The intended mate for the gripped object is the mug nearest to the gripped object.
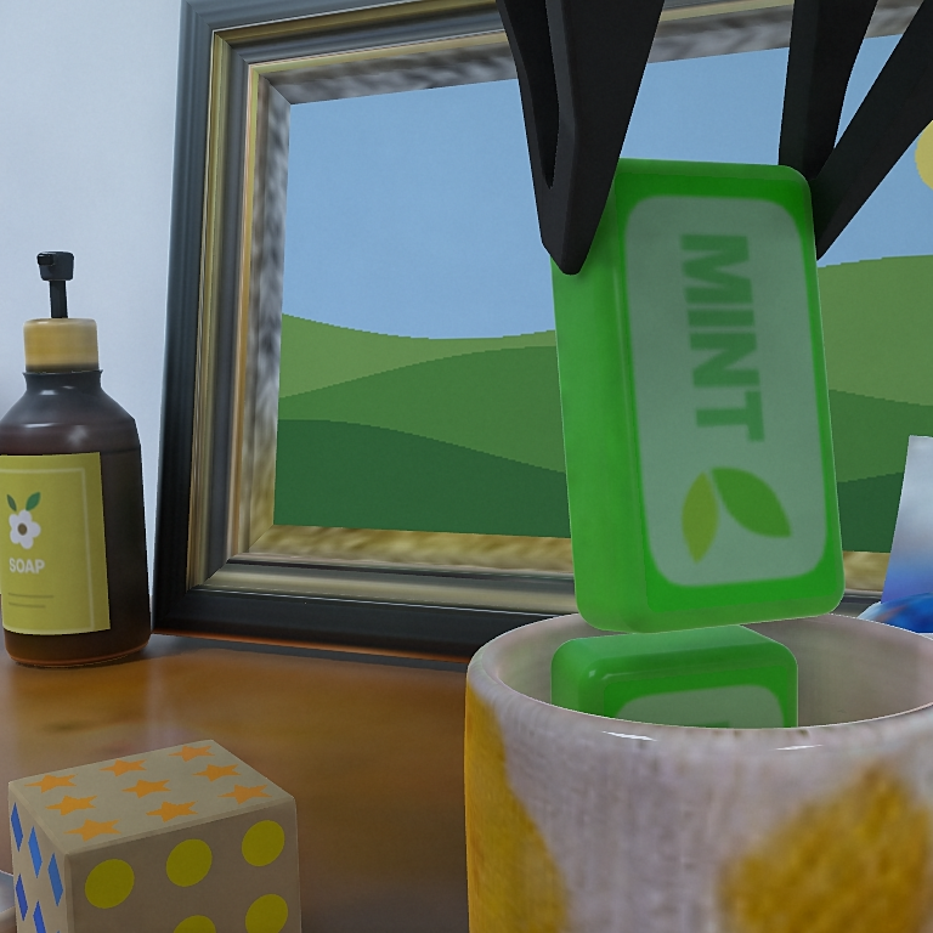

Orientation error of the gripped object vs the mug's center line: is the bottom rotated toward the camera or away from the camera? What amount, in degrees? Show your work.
If it were straight, the gripped object would be seen about 77° from end-on
It's seen about 85° from end-on
Its upper end leans 85 - 77 = 8° away from the camera, so its bottom points toward the camera
=> toward, 8°
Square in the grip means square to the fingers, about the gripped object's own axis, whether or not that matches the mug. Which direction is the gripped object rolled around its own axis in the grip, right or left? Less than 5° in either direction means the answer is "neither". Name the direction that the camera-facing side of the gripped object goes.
right
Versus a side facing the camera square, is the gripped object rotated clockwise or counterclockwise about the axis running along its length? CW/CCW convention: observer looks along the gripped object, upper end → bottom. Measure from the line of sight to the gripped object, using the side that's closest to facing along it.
counterclockwise
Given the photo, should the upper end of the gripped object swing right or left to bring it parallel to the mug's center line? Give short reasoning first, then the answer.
Bottom at (712, 623)
50 mm back along its center line: (691, 359)
If it were straight, that would be at (711, 356)
The difference has a component of 20.5 px left
At about 5.45 px/mm, that's 20.5 / 5.45 = 3.8 mm
Its upper end leans asin(3.8 / 50) = 4° that way, so its bottom points right
=> right
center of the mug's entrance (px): (714, 655)
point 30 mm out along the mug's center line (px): (714, 498)
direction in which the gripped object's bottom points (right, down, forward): [0.07, 1.00, -0.06]
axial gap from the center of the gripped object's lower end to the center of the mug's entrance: 6.3 mm
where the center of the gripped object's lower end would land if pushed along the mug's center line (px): (712, 655)
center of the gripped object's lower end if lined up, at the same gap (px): (714, 623)
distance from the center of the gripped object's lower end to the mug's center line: 0.4 mm
